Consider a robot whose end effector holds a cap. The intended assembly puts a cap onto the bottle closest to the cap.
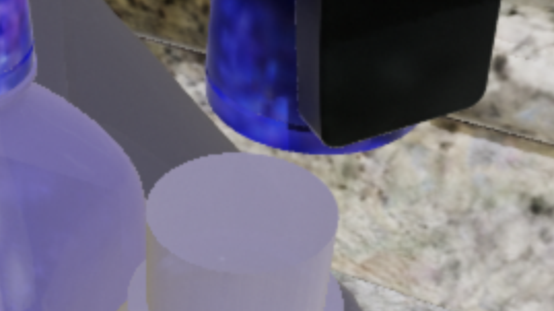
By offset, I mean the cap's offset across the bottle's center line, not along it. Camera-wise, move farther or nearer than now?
Nearer
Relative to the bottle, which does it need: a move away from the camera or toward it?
toward
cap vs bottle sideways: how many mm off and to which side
8.1 mm, right
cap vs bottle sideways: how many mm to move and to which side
8.1 mm, left
